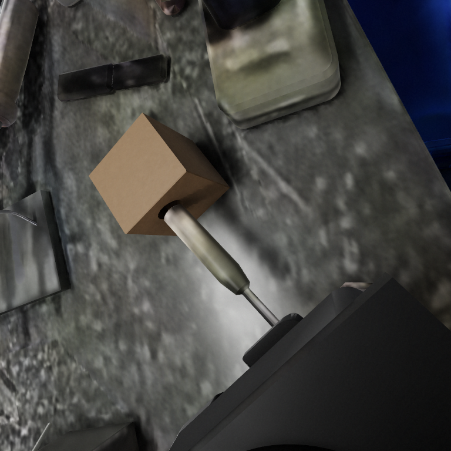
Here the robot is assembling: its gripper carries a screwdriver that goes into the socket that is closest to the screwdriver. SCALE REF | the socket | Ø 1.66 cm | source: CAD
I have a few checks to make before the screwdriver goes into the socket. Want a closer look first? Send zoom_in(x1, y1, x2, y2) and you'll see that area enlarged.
zoom_in(140, 160, 240, 260)
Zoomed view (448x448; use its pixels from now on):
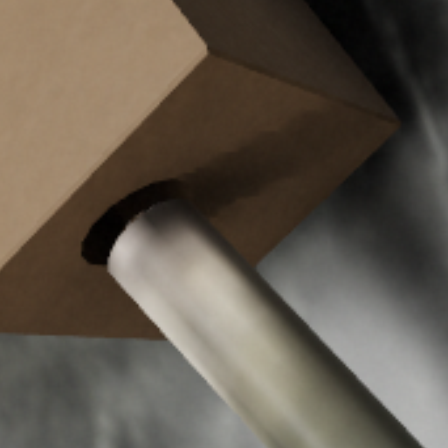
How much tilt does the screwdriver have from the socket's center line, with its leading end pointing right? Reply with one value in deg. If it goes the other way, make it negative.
-7
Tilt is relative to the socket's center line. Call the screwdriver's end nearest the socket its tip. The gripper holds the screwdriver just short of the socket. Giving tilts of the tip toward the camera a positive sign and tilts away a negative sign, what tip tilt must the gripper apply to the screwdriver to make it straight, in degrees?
+3°
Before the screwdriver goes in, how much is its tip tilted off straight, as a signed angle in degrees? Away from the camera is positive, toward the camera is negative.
+3°
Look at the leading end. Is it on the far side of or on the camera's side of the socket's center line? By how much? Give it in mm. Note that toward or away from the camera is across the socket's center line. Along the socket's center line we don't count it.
0.0 mm
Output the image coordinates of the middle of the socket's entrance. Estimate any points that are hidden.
(138, 222)
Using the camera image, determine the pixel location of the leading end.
(143, 229)
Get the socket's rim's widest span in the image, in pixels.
130 px
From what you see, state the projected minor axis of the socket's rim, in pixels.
56 px
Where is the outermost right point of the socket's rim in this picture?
(192, 186)
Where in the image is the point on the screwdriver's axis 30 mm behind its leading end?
(291, 389)
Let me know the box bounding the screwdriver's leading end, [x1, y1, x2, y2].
[103, 192, 181, 265]
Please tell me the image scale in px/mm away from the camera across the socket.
3.4
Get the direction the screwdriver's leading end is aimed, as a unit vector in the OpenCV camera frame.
[-0.66, -0.67, 0.35]
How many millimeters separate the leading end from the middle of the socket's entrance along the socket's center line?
1.2 mm
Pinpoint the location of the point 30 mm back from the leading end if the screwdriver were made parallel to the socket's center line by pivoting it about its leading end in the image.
(271, 411)
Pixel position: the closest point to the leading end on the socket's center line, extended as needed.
(142, 229)
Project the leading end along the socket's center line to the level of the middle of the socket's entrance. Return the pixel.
(138, 222)
